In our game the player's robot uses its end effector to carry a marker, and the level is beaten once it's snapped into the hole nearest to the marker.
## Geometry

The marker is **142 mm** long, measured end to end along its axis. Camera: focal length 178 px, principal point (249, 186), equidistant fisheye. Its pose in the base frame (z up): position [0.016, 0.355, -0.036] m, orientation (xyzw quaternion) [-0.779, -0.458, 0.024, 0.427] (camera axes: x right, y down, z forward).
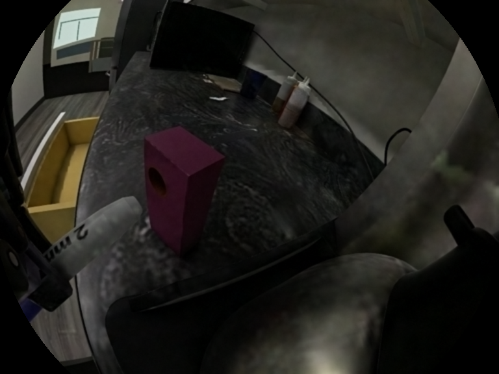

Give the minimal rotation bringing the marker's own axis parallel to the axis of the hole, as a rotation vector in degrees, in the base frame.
[-5, -2, -1]
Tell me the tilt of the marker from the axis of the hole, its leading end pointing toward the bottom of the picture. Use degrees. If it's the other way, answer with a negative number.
-4
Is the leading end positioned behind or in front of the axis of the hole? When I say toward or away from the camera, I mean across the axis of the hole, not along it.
In front
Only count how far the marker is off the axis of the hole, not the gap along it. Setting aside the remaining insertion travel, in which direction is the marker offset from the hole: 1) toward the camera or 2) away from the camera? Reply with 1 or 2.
1
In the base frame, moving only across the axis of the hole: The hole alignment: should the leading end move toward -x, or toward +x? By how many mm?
11.8 mm -x
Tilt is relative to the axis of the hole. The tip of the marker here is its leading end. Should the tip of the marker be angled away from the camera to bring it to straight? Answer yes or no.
yes
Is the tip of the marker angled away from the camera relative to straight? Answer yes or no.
no
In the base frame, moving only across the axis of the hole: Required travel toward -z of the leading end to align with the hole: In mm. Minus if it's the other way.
6.4
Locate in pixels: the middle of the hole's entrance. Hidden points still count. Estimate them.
(156, 181)
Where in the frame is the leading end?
(137, 203)
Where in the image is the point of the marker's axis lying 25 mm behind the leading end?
(103, 228)
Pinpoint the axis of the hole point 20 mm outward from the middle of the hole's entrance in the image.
(132, 194)
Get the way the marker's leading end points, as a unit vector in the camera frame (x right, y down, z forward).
[0.52, -0.50, 0.70]
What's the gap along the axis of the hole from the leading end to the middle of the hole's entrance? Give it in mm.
23.3 mm
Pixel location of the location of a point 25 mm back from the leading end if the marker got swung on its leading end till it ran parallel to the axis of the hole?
(102, 226)
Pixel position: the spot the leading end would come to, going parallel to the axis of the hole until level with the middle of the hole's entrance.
(167, 185)
